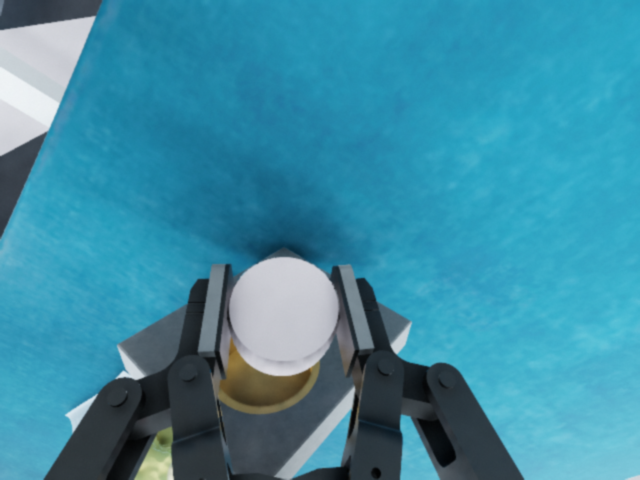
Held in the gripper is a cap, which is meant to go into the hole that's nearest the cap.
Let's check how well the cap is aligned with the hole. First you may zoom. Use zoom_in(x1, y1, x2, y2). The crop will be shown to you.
zoom_in(160, 180, 460, 480)
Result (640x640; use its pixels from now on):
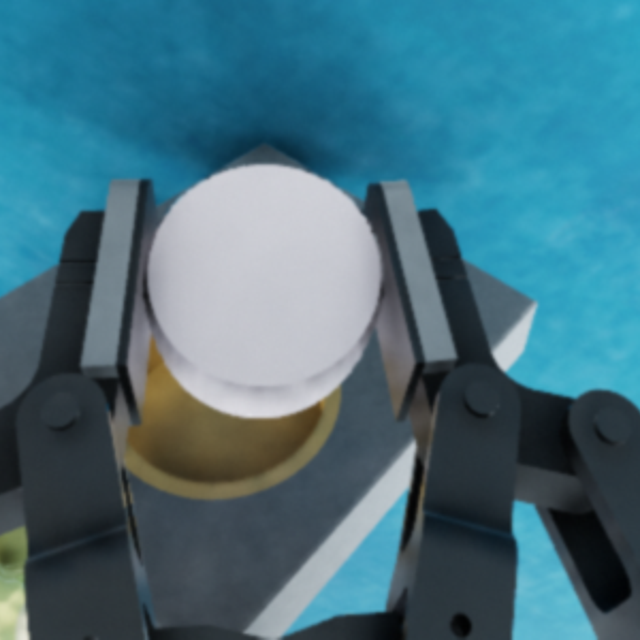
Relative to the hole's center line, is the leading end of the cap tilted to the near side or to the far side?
far side
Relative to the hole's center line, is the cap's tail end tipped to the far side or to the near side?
near side
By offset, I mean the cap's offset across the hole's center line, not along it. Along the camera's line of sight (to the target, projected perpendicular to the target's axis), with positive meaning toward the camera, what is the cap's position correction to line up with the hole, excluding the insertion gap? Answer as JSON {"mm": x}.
{"mm": -12}
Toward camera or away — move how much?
12 mm away from the camera.
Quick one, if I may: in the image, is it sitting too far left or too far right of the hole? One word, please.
right
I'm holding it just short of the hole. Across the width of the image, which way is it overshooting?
To the right.
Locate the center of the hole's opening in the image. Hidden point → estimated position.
(222, 386)
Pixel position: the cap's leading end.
(263, 306)
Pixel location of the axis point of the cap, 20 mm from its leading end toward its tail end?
(266, 269)
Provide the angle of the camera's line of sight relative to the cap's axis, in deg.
17.9°
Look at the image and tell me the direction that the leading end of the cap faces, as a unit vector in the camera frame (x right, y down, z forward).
[-0.11, 0.51, 0.86]
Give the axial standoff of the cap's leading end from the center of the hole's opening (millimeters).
39 mm
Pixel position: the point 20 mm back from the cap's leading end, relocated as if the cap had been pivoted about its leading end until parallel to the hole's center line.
(264, 228)
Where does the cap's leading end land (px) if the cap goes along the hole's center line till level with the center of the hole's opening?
(261, 429)
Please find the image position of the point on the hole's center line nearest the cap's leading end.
(218, 264)
